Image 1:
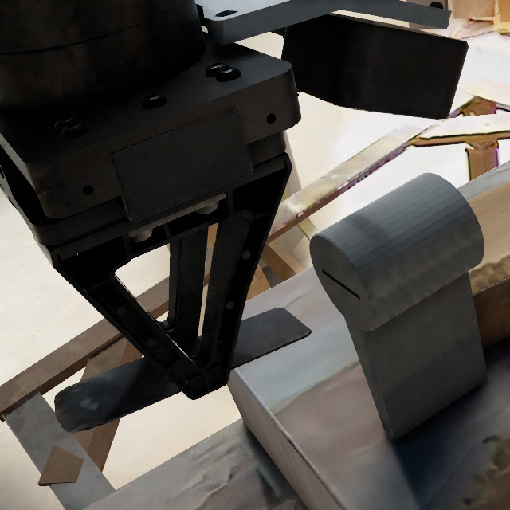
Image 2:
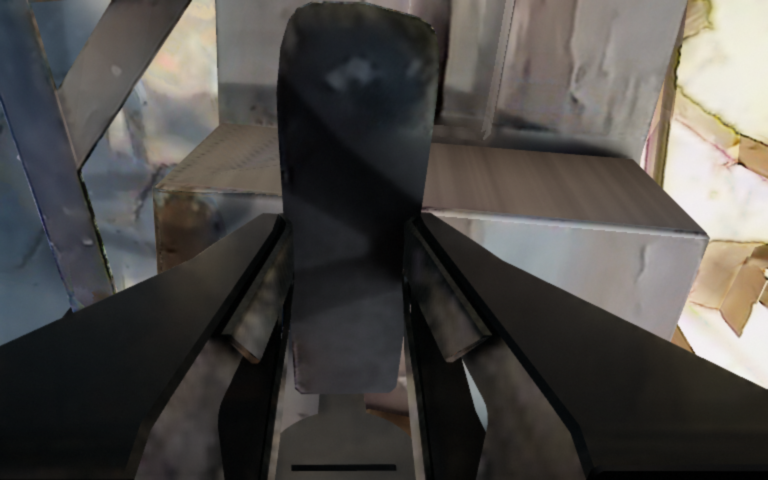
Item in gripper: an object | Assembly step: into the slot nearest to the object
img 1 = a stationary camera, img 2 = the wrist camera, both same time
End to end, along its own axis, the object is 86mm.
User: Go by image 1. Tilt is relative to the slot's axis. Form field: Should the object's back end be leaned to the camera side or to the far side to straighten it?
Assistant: The back end should be leaned 6° to the far side.
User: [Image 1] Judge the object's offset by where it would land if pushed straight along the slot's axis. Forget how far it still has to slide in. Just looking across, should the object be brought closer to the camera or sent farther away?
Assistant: closer
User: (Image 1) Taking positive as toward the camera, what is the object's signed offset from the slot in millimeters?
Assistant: -2 mm
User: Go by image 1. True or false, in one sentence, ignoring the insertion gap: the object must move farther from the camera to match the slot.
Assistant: False, it must not move farther from the camera.
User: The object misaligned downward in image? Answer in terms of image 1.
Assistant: Yes
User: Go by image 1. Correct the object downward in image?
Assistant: No
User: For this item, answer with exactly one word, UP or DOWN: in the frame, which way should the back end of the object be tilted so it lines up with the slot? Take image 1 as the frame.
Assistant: DOWN
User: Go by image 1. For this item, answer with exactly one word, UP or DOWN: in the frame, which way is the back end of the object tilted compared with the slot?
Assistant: UP
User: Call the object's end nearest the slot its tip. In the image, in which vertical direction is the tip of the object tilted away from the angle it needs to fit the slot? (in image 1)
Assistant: Down
